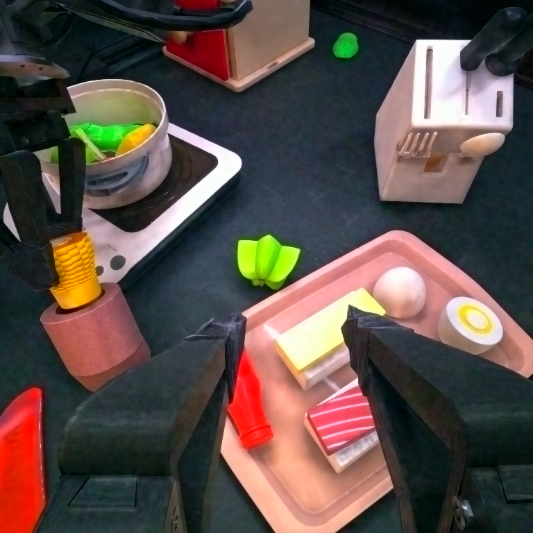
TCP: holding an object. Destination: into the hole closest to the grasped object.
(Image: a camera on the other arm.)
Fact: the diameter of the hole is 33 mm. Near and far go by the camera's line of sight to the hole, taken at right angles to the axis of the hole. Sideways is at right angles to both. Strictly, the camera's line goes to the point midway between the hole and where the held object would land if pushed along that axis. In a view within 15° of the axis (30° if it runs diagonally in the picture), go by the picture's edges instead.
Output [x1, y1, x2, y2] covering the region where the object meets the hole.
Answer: [30, 220, 140, 330]
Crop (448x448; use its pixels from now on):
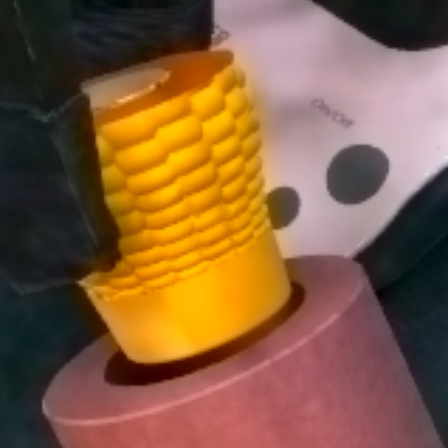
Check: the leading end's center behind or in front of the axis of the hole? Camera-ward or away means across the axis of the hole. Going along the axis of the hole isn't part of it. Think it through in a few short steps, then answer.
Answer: Leading end at (211, 322), hole at (206, 331)
Gap along the axis ≈ 3.1 mm
Pushed straight in, it lands at (219, 339)
Its miss has a component of 12.5 px toward the viewer
Scale that way ≈ 1.95 px/mm
Offset = 12.5 / 1.95 = 6.4 mm
So: in front
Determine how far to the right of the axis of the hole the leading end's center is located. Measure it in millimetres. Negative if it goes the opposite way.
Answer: 1.2
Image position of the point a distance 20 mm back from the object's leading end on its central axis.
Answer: (159, 210)
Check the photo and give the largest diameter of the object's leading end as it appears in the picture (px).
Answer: 179
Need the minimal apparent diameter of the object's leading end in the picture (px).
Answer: 52
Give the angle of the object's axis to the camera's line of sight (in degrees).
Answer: 72
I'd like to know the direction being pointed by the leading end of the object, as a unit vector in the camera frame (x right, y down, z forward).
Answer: [0.24, 0.90, 0.38]
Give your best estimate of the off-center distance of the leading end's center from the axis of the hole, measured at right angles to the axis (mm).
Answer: 6.5
